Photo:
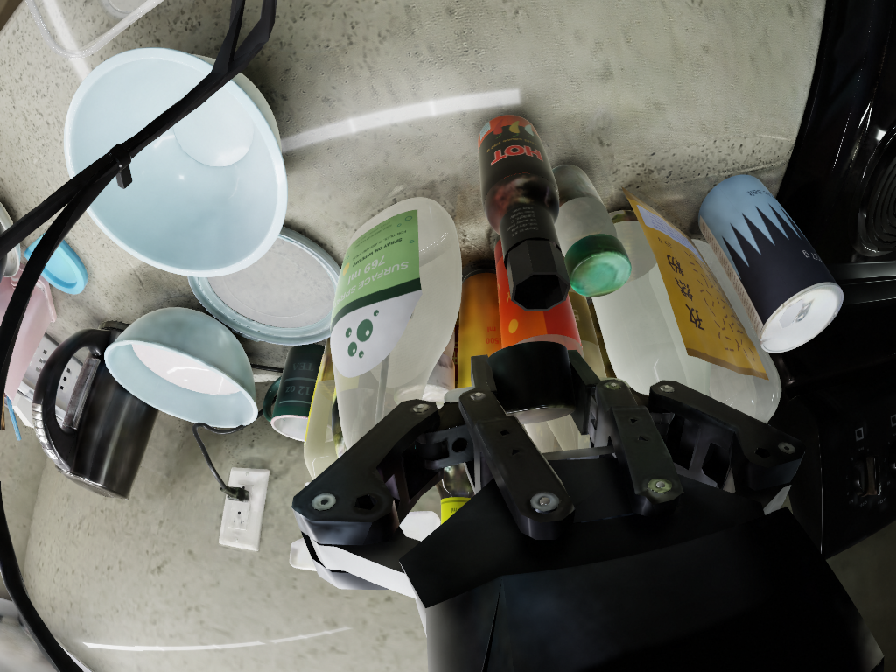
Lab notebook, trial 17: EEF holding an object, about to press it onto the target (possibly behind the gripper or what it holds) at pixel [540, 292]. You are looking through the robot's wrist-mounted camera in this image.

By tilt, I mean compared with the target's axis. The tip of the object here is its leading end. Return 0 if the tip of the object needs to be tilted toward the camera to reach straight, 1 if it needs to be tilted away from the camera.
1

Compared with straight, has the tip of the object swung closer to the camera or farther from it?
closer

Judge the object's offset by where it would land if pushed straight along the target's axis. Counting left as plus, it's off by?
10.5 mm
